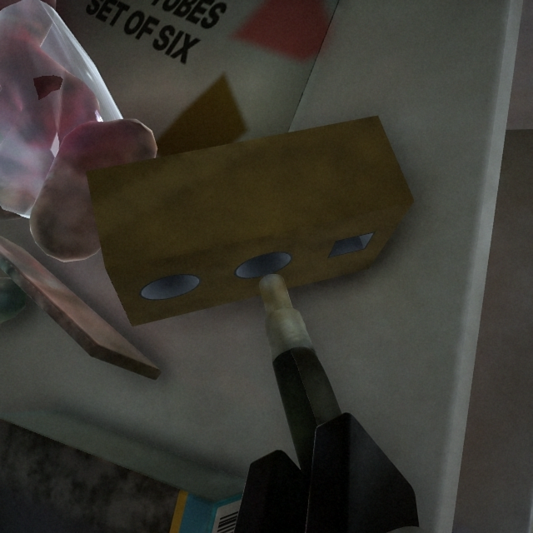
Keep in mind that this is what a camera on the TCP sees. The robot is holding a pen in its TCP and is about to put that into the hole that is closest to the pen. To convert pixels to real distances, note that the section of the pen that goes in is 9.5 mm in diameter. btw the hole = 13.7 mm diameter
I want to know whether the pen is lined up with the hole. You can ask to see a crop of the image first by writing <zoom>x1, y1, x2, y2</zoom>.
<zoom>150, 230, 370, 450</zoom>
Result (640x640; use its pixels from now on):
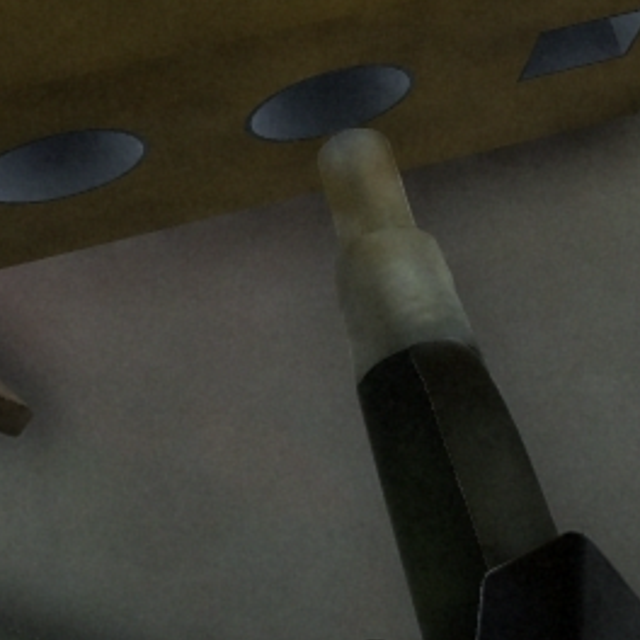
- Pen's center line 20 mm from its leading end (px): [416, 351]
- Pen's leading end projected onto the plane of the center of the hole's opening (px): [337, 102]
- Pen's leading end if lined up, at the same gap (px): [345, 152]
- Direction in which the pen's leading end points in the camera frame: [-0.23, -0.73, 0.64]
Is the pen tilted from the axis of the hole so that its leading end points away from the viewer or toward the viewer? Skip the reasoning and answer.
Away
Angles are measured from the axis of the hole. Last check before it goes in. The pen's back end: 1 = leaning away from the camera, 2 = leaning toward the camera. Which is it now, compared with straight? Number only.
2
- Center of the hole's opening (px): [330, 104]
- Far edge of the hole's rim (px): [338, 130]
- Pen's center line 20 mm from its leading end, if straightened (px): [424, 382]
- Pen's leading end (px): [352, 150]
